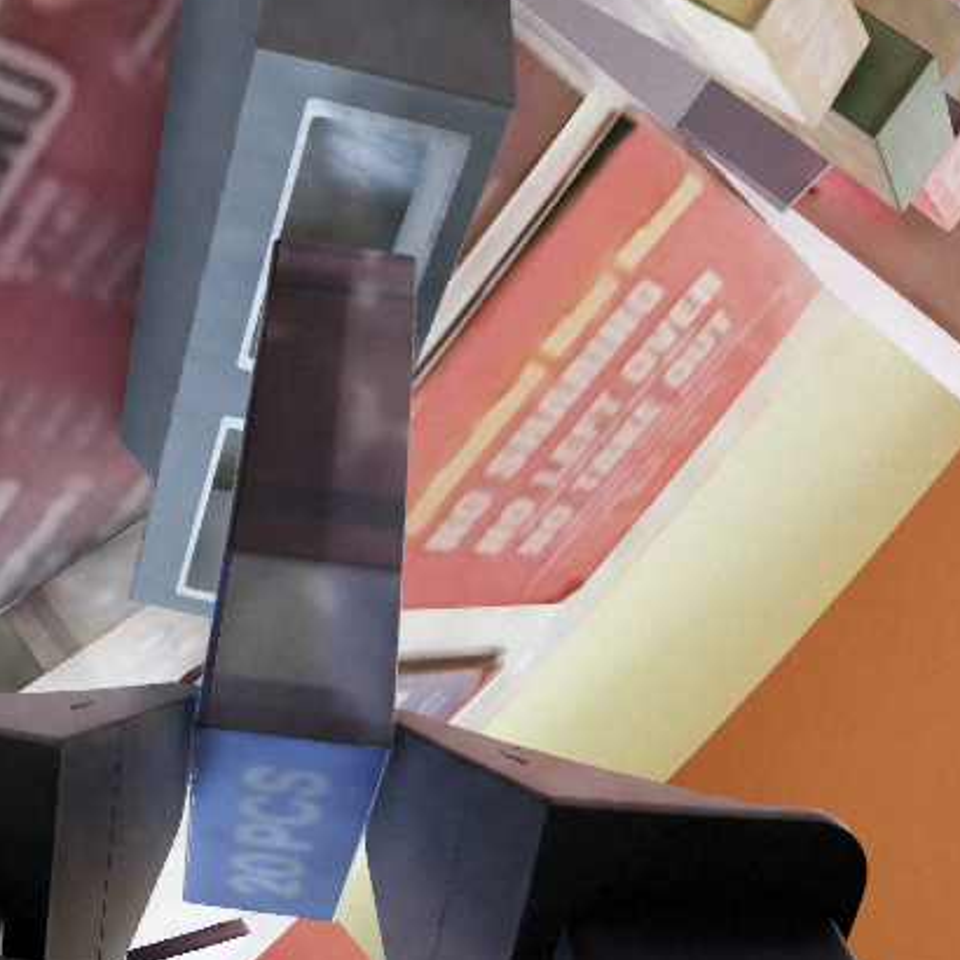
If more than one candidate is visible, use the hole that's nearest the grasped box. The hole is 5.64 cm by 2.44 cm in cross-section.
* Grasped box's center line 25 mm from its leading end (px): (315, 484)
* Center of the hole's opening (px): (345, 261)
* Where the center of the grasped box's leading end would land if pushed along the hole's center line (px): (336, 297)

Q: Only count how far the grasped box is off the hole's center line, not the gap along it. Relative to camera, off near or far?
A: Far

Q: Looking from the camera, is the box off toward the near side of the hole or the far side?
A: Far side
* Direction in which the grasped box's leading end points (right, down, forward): [0.13, -0.67, 0.73]
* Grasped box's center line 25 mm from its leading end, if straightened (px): (313, 483)

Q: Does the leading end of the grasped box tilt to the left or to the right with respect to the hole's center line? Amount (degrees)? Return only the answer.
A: 1° left

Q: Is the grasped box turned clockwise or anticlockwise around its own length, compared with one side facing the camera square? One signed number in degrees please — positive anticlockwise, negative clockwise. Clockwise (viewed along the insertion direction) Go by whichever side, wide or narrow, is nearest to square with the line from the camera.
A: -2
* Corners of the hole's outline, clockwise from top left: (312, 114), (460, 149), (373, 386), (246, 357)
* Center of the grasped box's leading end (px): (327, 369)

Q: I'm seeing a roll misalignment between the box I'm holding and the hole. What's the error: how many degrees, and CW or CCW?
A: 7° CCW

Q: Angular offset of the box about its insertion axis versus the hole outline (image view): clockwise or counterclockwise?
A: counterclockwise
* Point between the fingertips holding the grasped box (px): (292, 724)
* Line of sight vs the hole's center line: 40°
